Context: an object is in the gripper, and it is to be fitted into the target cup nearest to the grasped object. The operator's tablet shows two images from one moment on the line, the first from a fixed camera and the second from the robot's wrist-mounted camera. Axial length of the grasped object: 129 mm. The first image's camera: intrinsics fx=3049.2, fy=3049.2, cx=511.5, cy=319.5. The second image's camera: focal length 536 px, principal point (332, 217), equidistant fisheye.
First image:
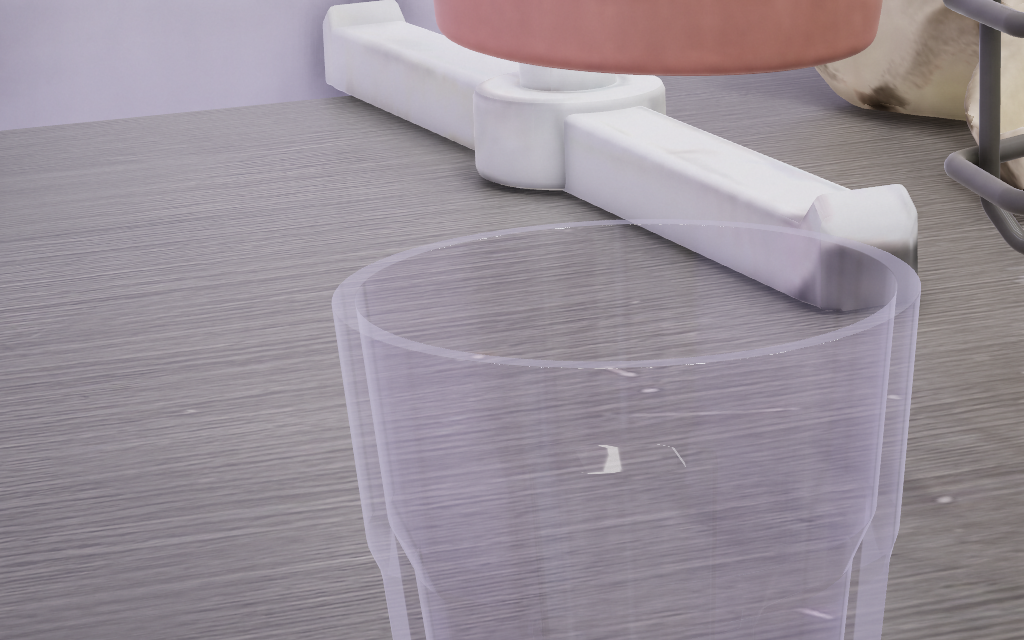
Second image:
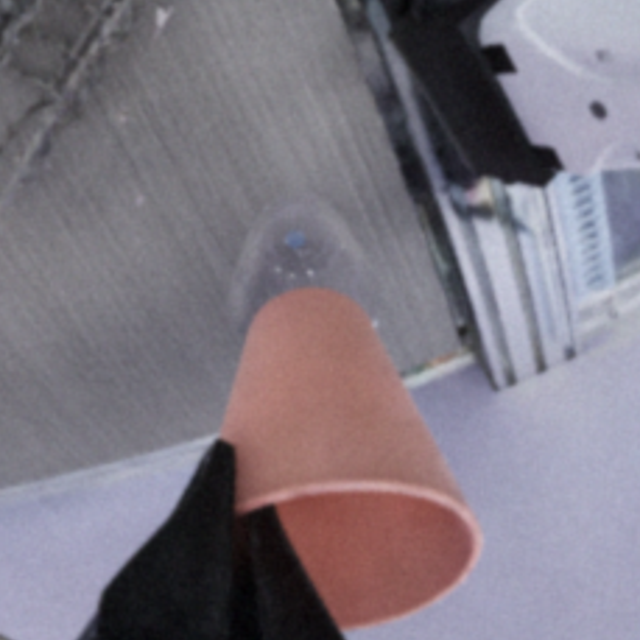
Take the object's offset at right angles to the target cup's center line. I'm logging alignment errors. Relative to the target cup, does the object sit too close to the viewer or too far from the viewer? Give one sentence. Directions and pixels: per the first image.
It sits too close to the viewer.

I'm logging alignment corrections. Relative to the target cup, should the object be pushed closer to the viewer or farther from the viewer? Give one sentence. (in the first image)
It should be pushed farther from the viewer.

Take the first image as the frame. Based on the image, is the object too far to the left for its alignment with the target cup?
No

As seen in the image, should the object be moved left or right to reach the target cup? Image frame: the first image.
Left

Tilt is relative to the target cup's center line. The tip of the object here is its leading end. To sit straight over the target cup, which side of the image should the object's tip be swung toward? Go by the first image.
Right

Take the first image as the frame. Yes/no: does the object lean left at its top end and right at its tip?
no

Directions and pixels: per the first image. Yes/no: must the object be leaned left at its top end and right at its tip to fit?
yes
